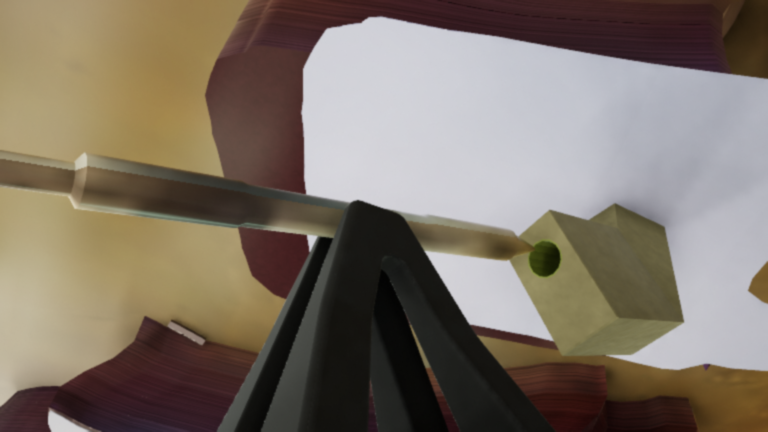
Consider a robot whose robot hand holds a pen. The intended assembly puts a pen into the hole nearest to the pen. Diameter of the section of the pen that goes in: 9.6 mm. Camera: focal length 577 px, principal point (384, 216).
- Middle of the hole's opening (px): (544, 258)
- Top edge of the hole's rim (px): (547, 240)
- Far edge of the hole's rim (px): (529, 255)
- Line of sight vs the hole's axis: 34°
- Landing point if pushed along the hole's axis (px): (535, 249)

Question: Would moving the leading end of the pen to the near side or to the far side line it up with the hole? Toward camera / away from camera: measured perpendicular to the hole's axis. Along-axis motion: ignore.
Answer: Near side

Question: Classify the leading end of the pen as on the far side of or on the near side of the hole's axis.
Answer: Far side

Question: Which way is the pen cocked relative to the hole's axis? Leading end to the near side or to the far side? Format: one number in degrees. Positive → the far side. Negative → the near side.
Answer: -3

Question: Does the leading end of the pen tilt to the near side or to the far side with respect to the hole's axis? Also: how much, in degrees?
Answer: Near side, 3°

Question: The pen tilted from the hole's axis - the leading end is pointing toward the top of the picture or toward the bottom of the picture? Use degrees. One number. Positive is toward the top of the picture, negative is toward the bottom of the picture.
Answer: 1

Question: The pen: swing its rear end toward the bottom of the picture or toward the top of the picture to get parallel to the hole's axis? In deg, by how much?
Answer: Up, 1°
